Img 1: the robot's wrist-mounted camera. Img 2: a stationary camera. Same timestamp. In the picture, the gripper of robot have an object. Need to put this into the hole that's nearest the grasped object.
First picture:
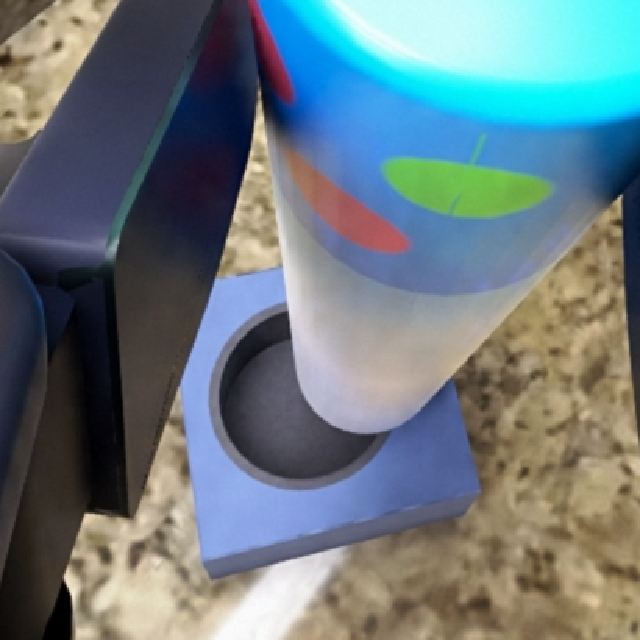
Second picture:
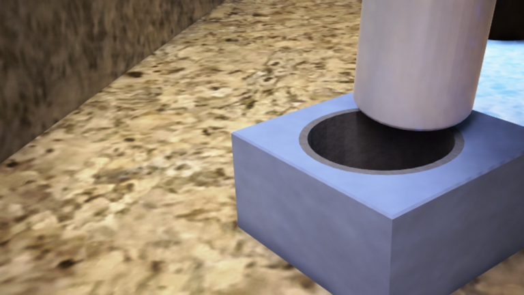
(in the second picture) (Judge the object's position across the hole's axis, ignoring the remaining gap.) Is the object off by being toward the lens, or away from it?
Away from the lens, 13 mm.
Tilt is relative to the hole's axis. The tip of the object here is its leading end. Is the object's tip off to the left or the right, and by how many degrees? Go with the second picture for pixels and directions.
The left, 4°
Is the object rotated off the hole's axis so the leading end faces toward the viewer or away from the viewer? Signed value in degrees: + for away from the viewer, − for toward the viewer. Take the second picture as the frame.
8
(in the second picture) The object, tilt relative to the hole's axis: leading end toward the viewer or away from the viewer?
away
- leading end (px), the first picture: (367,358)
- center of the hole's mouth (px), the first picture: (305,390)
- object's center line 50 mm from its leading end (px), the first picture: (374,324)
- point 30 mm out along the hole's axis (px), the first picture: (306,352)
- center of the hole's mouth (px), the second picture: (379,137)
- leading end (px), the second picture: (411,101)
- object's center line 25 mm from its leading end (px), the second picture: (422,21)
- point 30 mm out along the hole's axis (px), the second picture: (383,32)
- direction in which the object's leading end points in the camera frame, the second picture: [0.01, 0.83, 0.56]
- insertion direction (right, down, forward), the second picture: [0.05, 0.90, 0.42]
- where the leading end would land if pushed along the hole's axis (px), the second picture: (410,119)
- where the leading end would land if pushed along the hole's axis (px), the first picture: (366,365)
